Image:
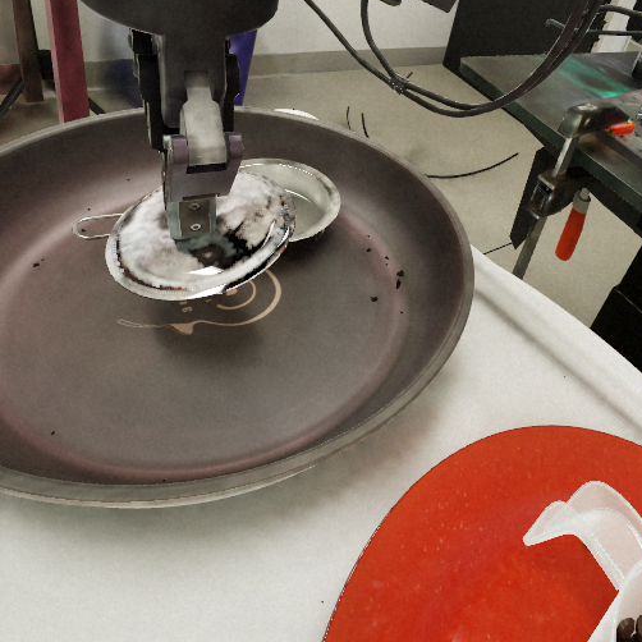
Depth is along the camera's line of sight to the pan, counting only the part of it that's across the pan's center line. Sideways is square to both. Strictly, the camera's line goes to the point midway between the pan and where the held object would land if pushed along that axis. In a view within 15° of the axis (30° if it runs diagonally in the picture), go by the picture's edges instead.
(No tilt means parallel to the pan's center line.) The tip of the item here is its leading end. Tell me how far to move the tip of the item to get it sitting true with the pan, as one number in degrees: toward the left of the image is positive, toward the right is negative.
13°

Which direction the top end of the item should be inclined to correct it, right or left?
It should be inclined to the right.

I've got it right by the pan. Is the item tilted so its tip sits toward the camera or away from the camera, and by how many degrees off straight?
Tip away from the camera, 6°

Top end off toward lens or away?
toward

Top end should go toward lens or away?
away

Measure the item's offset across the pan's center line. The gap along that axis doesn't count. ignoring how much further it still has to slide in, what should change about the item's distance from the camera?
make it farther

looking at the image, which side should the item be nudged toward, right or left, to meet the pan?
right

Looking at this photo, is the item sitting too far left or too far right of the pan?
It's sitting too far left.

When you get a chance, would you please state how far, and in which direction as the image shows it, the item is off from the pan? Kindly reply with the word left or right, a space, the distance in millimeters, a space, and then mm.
left 13.6 mm
